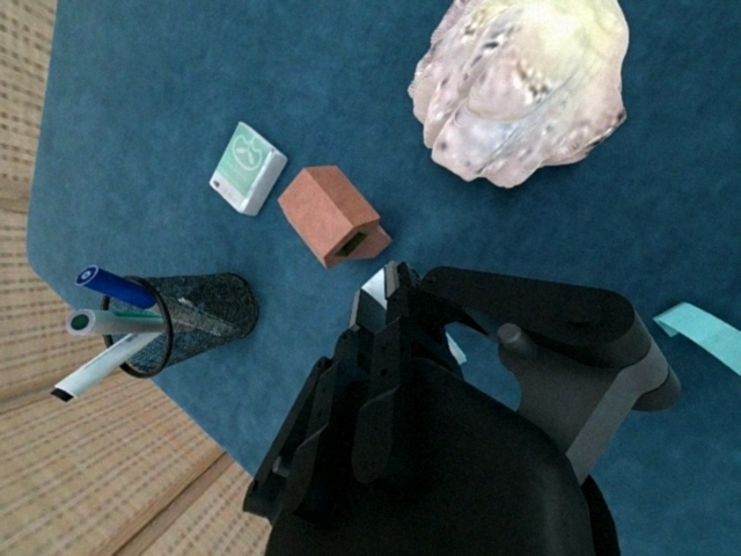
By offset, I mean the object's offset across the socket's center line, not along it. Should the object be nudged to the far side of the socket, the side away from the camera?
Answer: No

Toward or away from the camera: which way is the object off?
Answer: Away from the camera

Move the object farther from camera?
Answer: No
